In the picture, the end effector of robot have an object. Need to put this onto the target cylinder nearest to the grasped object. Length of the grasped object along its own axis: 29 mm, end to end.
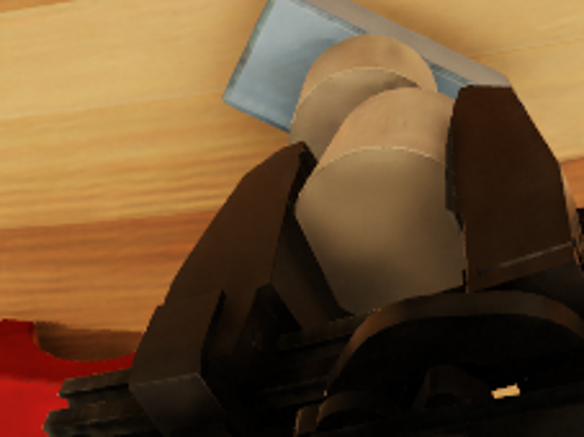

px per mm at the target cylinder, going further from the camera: 5.3
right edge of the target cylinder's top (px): x=449, y=141
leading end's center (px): x=413, y=165
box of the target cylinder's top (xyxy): [288, 67, 448, 217]
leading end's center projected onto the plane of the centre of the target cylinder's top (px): x=412, y=154

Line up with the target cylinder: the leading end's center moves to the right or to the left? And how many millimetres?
7.7 mm left

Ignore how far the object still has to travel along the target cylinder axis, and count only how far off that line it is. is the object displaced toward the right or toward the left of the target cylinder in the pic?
toward the right
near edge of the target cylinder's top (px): x=364, y=67
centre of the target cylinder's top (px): x=368, y=145
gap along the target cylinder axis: 5.6 mm
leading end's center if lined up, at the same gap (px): x=368, y=156
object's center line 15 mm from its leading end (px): x=402, y=199

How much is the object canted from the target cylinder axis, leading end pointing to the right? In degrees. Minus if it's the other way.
9

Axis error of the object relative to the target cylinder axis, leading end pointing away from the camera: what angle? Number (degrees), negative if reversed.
-1

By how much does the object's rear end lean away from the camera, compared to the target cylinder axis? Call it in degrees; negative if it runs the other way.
1

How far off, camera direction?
2.1 mm too far from the camera.

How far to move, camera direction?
2.1 mm toward the camera.
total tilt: 9 deg
